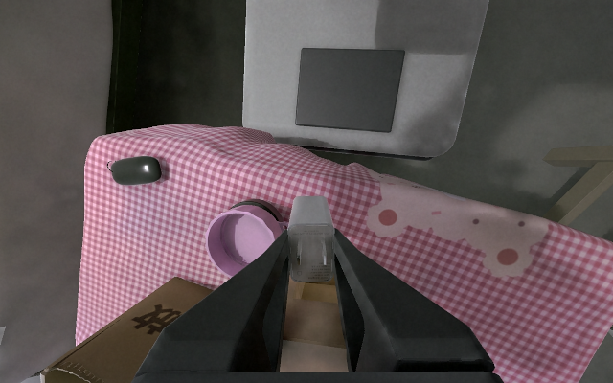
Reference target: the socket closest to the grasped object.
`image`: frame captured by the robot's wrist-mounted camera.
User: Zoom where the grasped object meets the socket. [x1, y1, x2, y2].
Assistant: [210, 150, 400, 340]
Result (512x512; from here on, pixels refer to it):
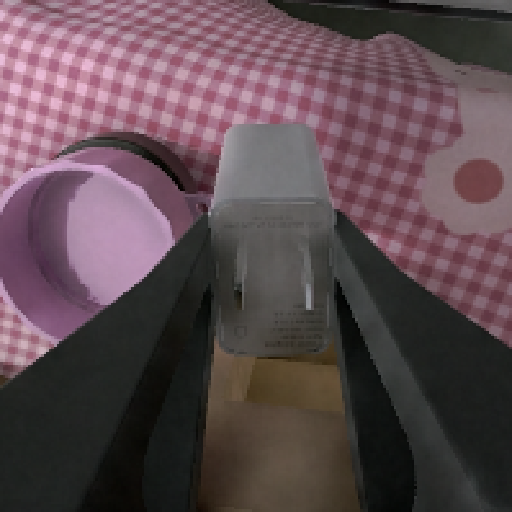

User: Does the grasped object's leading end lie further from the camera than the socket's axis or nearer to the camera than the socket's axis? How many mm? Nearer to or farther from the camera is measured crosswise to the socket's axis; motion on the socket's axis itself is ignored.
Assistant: further, 2.8 mm

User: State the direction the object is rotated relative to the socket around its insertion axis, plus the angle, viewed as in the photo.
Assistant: counterclockwise, 8°

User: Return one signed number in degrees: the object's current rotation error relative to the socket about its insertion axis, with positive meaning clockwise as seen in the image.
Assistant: -8

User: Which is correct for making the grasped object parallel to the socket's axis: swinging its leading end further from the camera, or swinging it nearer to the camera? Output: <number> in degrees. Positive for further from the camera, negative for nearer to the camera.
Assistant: -9

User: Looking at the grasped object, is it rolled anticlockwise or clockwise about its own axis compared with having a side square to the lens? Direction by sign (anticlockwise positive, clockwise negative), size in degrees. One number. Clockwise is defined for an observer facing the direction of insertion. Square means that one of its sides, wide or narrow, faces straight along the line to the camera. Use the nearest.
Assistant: 0

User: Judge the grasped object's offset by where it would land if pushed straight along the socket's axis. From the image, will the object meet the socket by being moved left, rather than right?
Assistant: No

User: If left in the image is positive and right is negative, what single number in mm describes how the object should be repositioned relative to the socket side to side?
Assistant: -5.8 mm
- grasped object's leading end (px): [272, 291]
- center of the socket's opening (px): [294, 340]
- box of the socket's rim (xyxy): [221, 290, 353, 413]
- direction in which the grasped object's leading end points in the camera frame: [0.02, 0.95, 0.32]
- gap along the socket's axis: 12.1 mm
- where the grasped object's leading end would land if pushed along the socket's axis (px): [272, 333]
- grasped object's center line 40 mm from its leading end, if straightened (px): [272, 145]
